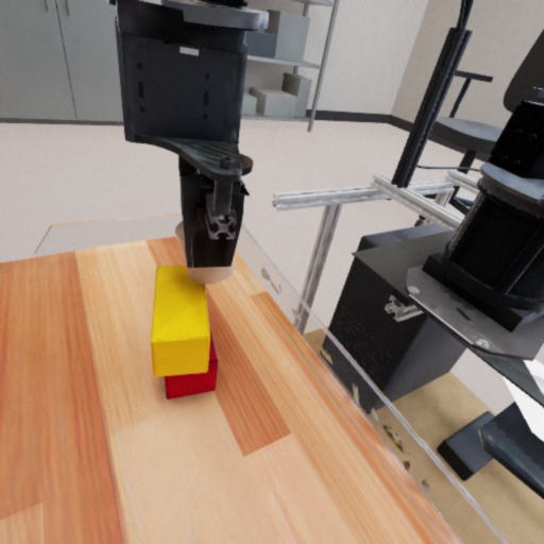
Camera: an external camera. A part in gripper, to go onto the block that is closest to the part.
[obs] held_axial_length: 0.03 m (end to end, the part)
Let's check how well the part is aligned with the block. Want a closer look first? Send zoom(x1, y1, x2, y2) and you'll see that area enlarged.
zoom(90, 220, 270, 400)
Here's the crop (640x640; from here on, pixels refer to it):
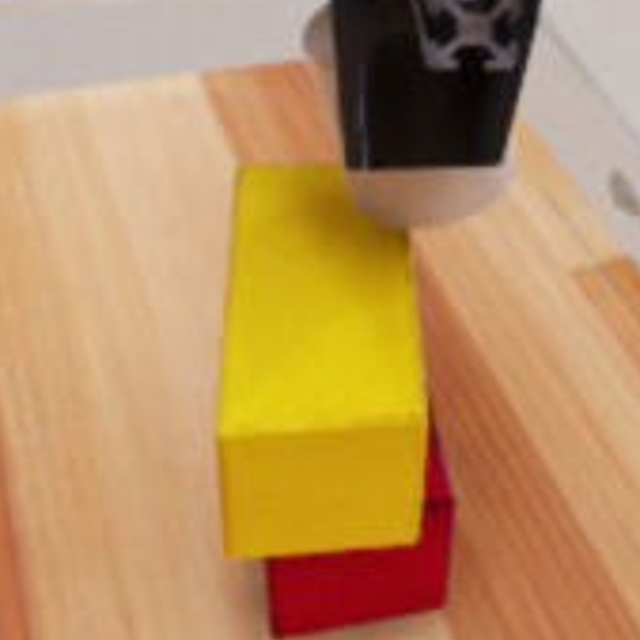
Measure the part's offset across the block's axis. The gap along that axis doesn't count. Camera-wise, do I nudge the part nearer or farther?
nearer
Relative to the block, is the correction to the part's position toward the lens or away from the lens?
Toward the lens
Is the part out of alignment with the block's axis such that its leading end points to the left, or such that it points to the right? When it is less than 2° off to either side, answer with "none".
Right
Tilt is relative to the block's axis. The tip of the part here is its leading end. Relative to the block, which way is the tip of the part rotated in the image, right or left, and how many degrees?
Right, 13.5 degrees
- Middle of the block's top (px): (321, 274)
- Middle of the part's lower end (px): (433, 173)
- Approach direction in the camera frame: [-0.15, 0.80, 0.59]
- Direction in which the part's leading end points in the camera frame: [0.07, 0.77, 0.64]
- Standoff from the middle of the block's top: 4 mm
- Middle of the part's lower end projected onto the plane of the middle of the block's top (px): (431, 193)
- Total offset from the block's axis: 27 mm
